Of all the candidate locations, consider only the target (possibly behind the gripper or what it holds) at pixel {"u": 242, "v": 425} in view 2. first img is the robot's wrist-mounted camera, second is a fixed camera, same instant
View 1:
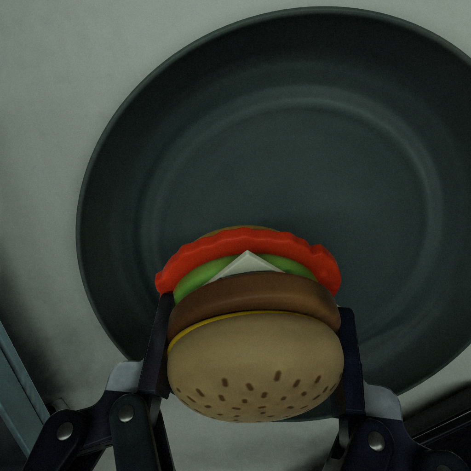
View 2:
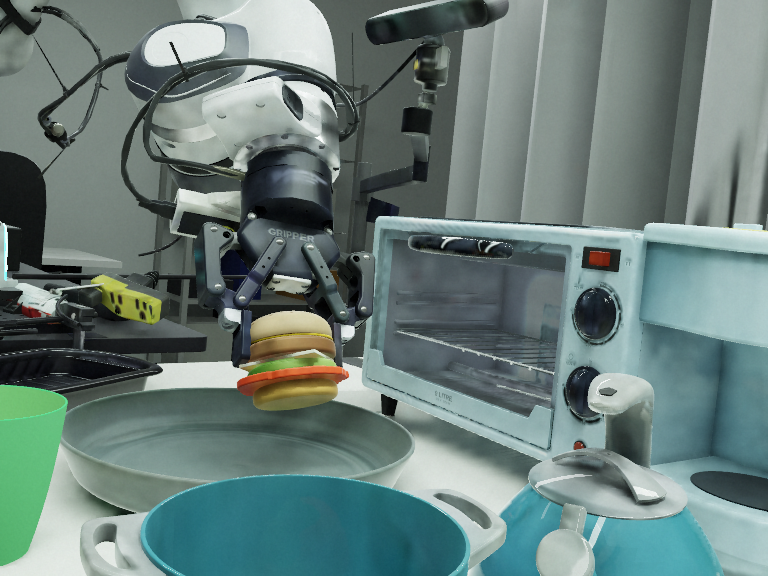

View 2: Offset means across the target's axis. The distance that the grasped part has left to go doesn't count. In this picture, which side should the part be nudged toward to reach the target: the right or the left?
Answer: It should be nudged toward the left.
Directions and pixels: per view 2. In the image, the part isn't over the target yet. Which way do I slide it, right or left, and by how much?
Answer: Left, 37 mm
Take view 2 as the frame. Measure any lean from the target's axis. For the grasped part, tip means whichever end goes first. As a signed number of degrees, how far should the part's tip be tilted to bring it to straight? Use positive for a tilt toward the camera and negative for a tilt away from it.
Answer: -23°
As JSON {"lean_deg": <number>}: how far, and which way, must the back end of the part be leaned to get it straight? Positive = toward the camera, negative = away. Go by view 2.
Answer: {"lean_deg": 23}
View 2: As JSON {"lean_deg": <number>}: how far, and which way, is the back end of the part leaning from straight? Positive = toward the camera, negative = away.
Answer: {"lean_deg": -23}
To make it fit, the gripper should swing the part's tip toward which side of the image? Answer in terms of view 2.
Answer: Left
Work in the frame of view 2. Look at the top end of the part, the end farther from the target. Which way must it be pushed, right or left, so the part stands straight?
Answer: Right
